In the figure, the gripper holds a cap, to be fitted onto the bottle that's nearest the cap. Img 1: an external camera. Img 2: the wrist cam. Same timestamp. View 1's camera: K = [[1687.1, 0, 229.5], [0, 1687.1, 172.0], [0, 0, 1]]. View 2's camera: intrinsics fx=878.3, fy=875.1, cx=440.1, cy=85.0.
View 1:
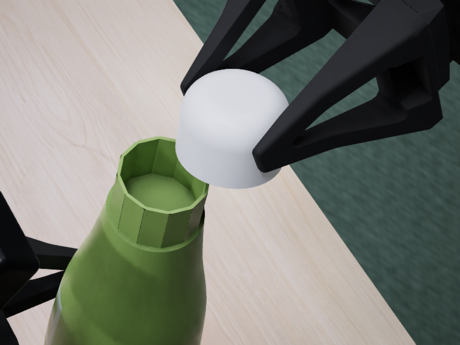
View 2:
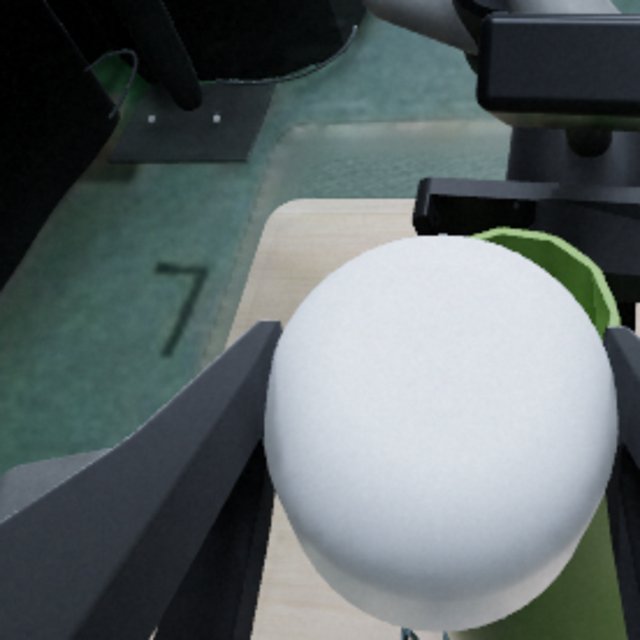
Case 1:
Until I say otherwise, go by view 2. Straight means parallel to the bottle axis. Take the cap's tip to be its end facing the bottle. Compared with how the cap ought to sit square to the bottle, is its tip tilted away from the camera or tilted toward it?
Away from the camera

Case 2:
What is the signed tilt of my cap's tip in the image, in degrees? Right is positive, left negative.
-10°

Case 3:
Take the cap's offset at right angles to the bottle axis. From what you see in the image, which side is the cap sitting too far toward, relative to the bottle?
The left

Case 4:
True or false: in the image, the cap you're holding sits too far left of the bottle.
True

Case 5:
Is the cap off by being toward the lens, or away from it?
Toward the lens, 21.1 mm.
